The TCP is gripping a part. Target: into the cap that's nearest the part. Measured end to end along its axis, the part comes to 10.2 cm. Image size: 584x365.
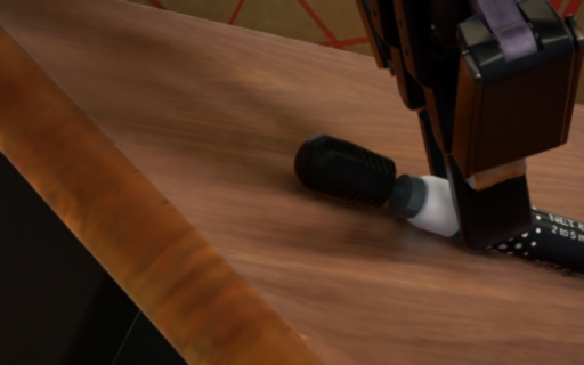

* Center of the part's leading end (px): (390, 191)
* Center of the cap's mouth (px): (381, 183)
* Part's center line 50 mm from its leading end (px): (522, 231)
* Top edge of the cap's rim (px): (388, 160)
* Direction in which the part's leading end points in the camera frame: [-0.84, -0.25, -0.48]
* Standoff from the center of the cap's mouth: 0.0043 m
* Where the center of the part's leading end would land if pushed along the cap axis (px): (378, 187)
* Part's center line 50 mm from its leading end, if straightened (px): (522, 233)
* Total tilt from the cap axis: 0.6°
